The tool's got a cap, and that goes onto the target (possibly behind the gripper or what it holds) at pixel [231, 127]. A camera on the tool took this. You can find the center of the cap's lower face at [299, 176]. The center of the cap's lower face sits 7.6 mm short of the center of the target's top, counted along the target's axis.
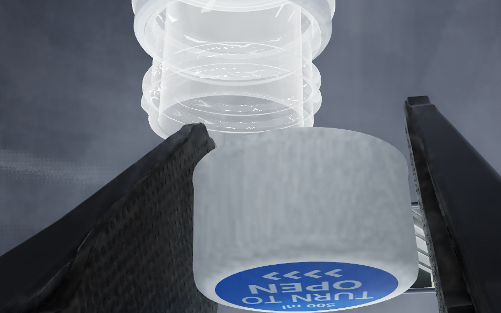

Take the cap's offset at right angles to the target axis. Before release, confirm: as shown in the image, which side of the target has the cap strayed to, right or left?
Right
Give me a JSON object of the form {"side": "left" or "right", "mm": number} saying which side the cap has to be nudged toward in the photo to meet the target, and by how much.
{"side": "left", "mm": 10.1}
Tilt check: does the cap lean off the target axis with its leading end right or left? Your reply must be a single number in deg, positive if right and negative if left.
-1
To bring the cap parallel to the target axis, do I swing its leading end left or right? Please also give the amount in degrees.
Right, 1°
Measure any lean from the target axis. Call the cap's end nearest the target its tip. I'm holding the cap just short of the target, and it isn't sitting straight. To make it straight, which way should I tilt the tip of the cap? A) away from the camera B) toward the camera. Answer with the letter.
B
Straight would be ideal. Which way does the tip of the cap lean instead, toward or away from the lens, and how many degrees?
Away from the lens, 6°
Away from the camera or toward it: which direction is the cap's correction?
Toward the camera.
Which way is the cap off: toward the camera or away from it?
Away from the camera, 0.9 mm.
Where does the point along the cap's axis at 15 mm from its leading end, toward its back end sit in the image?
[305, 278]
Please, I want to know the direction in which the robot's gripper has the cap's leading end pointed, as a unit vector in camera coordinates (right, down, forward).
[-0.01, -0.86, 0.50]
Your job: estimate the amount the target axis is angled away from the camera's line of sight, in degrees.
67°
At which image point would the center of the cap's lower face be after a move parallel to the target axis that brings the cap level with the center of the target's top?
[297, 129]
